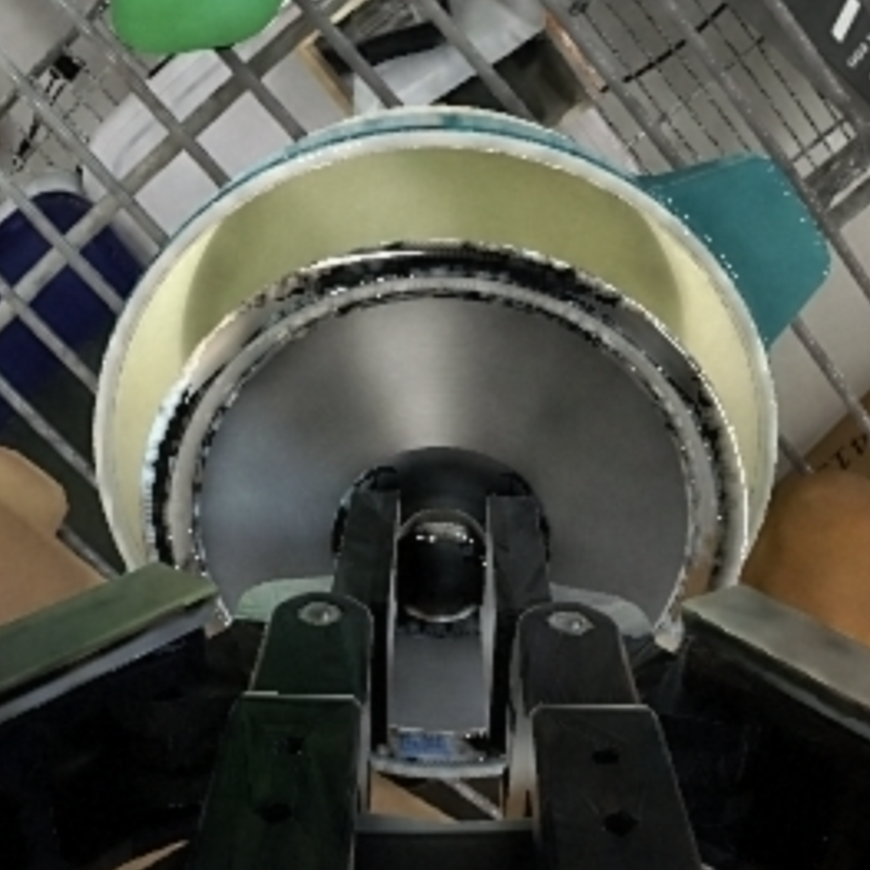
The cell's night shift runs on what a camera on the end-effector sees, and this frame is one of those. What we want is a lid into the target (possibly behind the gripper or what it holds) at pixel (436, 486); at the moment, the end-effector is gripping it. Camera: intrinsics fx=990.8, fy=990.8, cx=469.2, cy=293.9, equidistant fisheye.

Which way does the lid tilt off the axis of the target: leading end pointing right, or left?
right
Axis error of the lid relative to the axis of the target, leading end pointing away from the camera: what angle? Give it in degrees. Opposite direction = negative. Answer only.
5
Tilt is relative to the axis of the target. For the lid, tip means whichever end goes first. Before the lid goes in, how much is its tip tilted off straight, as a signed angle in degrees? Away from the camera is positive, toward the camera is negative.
+5°
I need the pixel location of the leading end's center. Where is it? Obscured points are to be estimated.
[442, 535]
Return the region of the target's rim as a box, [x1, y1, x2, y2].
[104, 148, 764, 730]
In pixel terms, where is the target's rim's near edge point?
[424, 145]
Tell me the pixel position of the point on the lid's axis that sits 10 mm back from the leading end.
[440, 566]
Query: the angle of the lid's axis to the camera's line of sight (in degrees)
28°
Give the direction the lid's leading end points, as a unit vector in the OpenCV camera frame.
[0.00, -0.24, 0.97]
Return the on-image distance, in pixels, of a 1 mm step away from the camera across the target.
4.9
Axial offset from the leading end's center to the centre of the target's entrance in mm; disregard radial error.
16.2 mm
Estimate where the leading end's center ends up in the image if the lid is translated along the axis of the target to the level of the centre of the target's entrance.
[440, 486]
